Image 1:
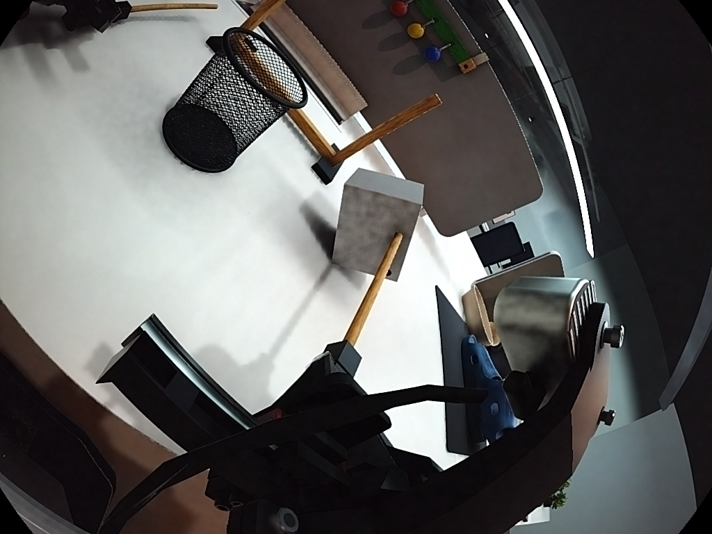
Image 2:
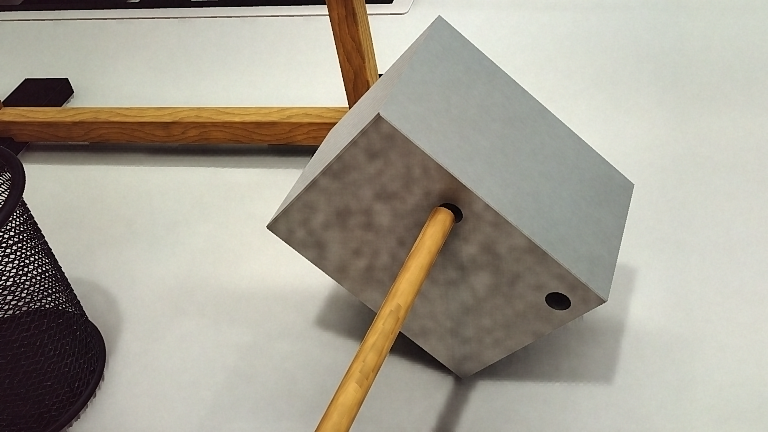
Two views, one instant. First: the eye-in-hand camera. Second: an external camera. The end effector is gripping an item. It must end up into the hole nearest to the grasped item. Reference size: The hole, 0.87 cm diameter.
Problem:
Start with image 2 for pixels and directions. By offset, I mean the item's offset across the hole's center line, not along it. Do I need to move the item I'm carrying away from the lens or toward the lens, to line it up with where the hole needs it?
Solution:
I need to move it away from the lens.

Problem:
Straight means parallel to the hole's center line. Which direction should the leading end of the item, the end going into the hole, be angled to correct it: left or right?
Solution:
left

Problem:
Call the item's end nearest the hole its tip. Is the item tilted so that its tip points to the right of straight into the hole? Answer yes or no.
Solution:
yes

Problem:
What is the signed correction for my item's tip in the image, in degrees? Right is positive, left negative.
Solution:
-2°

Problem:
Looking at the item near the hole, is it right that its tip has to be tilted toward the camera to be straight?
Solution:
No

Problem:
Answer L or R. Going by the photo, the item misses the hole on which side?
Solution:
L

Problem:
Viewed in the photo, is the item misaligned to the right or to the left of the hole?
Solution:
Left
